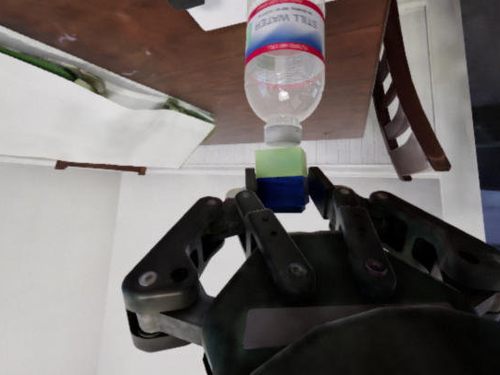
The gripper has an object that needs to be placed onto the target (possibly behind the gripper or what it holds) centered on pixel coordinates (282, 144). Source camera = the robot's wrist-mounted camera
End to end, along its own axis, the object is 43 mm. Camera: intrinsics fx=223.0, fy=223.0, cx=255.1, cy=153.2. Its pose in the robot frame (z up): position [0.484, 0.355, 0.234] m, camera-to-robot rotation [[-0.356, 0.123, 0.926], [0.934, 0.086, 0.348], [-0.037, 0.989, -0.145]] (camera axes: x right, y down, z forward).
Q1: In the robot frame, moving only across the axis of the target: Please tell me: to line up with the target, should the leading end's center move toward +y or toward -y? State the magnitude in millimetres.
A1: 3 mm +y

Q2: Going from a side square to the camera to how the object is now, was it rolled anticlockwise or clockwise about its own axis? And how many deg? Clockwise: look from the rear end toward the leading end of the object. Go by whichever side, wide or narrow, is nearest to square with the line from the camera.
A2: 12 deg anticlockwise

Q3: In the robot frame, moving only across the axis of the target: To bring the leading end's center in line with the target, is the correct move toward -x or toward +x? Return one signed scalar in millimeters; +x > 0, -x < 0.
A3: 4

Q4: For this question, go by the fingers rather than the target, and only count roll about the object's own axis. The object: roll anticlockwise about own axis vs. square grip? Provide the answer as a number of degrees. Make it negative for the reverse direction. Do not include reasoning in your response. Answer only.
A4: 22

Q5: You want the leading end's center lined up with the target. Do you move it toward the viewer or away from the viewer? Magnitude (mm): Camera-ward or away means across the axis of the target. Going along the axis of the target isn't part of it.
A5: Can't tell exactly from this view: probably between 1 mm toward and 16 mm away. A closer look or another angle would help.

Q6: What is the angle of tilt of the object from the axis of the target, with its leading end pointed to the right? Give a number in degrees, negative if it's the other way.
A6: -4

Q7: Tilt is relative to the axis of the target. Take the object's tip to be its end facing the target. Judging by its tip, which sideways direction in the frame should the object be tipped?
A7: Right

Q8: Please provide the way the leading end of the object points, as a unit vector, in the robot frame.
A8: [0.03, -0.06, -1.00]

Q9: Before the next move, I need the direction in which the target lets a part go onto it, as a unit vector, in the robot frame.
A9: [0.00, 0.00, -1.00]

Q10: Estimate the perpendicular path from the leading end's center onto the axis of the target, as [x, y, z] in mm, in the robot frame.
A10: [4.0, 2.5, 0.0]

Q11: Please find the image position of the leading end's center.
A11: [281, 151]

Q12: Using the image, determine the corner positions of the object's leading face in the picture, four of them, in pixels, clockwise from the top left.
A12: [254, 150], [300, 146], [306, 152], [267, 156]

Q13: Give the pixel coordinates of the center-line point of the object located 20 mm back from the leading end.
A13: [283, 178]

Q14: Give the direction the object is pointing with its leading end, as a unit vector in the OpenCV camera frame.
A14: [-0.04, -0.99, 0.15]

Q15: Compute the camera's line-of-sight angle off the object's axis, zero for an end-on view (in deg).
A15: 81

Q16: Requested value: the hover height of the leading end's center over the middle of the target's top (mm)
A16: 6

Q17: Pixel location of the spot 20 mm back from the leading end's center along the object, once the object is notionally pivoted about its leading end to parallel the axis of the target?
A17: [281, 178]

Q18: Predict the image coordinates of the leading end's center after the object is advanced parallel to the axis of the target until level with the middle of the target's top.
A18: [282, 143]
